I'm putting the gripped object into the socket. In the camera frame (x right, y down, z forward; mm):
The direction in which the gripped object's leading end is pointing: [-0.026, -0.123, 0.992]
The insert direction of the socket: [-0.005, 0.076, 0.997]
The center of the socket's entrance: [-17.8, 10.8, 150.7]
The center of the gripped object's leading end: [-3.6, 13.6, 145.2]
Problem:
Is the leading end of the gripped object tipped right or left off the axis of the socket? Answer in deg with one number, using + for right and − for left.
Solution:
-1.2

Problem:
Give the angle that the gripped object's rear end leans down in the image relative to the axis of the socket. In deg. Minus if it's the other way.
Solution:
11.4

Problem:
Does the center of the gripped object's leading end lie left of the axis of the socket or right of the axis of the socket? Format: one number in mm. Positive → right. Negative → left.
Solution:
14.2

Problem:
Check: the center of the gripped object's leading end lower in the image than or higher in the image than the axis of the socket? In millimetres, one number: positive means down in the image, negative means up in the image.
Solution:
3.2
